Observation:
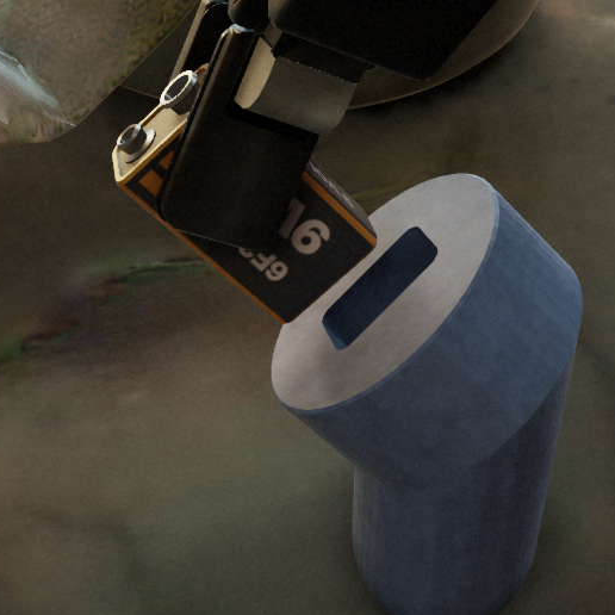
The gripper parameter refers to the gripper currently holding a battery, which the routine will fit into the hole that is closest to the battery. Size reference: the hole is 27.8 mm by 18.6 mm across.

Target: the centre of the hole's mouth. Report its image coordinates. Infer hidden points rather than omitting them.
(378, 286)
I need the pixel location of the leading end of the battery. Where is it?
(323, 266)
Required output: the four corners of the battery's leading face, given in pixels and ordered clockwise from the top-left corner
(269, 287), (362, 205), (382, 244), (283, 331)
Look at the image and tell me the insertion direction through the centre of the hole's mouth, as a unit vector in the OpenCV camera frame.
[0.67, 0.63, 0.40]
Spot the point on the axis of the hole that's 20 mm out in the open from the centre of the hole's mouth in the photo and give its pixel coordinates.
(309, 222)
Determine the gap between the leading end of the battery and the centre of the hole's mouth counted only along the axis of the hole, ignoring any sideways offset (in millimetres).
9.4 mm
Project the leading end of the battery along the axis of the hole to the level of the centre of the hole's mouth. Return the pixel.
(355, 295)
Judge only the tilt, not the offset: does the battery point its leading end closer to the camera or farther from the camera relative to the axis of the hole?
Farther
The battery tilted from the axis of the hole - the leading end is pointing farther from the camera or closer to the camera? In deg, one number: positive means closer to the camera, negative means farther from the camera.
-6
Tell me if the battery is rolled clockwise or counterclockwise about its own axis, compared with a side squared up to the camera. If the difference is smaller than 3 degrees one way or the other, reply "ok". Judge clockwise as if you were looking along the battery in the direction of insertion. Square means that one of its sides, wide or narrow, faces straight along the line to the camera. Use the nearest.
Clockwise
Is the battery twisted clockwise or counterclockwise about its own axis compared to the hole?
Clockwise
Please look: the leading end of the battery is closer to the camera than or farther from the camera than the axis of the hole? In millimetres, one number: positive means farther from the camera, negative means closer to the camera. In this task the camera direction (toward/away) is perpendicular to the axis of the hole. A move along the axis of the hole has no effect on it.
+5.0
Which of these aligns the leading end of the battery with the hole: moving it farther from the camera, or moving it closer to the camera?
Closer
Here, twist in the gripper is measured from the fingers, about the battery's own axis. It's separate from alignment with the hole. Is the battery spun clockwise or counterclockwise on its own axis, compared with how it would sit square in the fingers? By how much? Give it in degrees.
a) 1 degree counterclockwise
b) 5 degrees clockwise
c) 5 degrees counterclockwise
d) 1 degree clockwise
b
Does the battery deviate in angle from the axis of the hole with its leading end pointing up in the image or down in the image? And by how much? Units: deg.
0 degrees
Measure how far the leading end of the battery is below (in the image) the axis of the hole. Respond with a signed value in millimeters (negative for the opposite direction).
+4.4
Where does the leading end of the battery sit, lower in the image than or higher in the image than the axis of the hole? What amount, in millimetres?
Lower, 4.4 mm
